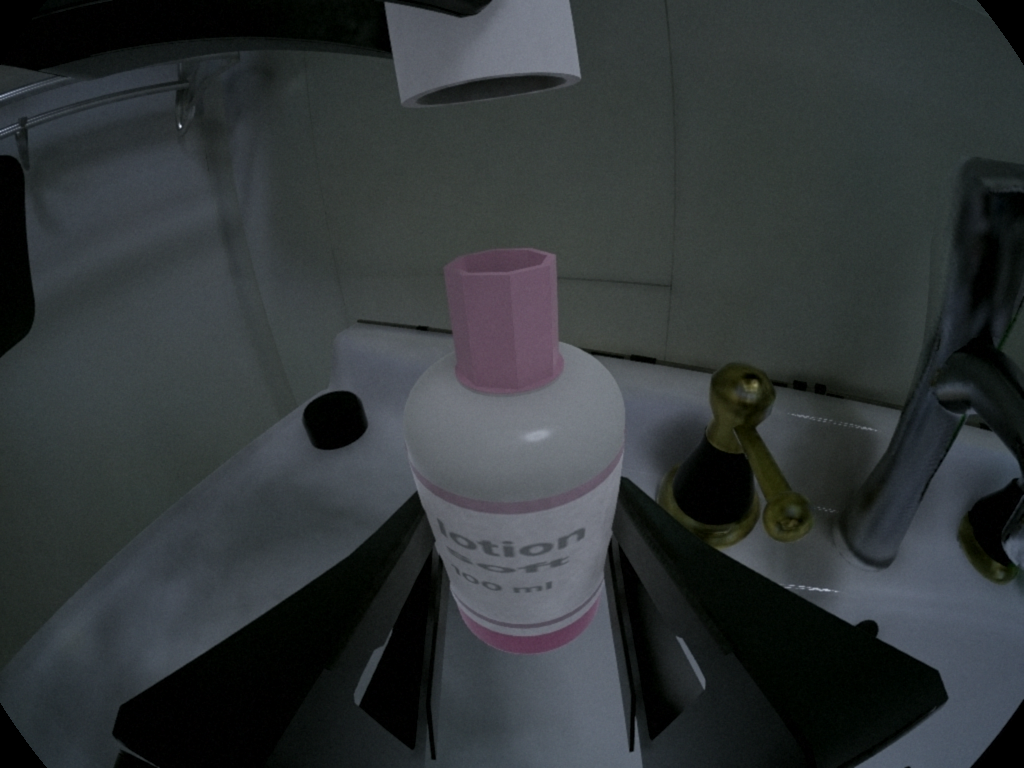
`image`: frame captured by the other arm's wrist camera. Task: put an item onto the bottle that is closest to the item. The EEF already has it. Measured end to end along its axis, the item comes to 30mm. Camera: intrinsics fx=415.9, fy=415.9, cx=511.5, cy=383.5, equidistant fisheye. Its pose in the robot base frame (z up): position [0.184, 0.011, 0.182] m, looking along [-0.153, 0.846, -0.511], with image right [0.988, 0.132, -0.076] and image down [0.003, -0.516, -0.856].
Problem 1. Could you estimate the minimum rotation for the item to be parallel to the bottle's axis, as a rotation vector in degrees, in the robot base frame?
[-3, 3, 0]
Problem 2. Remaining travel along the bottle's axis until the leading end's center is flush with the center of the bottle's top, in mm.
26.3 mm
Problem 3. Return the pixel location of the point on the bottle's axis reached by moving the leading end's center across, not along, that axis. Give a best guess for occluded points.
(485, 99)
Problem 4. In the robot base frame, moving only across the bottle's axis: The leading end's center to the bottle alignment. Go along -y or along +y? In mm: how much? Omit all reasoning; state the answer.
+y, 8.2 mm
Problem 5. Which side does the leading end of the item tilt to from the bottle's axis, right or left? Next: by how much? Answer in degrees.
right, 3.6 degrees
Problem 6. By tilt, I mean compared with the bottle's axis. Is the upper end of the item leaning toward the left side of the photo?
Yes
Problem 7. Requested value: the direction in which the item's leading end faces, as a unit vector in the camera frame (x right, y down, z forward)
[0.14, 0.83, 0.54]
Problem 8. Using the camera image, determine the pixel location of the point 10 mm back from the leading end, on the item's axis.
(480, 23)
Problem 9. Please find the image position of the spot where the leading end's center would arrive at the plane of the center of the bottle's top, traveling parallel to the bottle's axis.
(506, 273)
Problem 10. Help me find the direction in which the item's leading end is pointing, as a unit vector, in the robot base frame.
[0.05, 0.05, -1.00]
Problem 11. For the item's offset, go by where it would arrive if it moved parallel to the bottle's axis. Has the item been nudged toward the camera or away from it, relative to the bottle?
Toward it
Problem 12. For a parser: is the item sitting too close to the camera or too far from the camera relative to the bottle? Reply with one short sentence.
It is too close to the camera.
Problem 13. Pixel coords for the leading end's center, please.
(491, 90)
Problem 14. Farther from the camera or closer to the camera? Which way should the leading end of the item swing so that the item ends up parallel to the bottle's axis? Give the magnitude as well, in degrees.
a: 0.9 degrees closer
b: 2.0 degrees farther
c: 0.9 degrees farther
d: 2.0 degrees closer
d
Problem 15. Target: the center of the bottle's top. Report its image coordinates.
(499, 259)
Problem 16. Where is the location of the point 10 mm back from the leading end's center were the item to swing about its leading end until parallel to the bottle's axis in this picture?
(485, 23)
